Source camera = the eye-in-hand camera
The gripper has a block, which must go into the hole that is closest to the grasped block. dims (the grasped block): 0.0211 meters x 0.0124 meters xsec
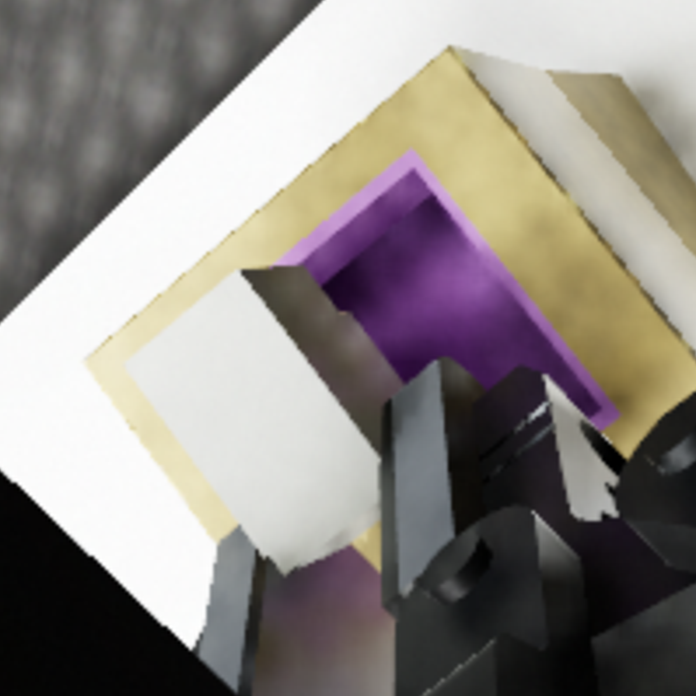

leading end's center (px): (357, 395)
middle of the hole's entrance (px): (428, 350)
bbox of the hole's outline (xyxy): [261, 166, 602, 536]
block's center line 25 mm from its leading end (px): (263, 422)
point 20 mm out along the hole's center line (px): (360, 363)
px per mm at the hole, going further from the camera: 11.0
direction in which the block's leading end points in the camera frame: [0.29, 0.01, 0.96]
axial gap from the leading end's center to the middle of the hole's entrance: 0.7 mm
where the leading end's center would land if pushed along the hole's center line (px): (359, 395)
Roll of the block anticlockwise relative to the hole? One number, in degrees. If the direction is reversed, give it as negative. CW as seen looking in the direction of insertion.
0
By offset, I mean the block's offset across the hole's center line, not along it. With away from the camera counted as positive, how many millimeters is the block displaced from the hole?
7.0 mm
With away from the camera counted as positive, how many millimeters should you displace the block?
-7.0 mm
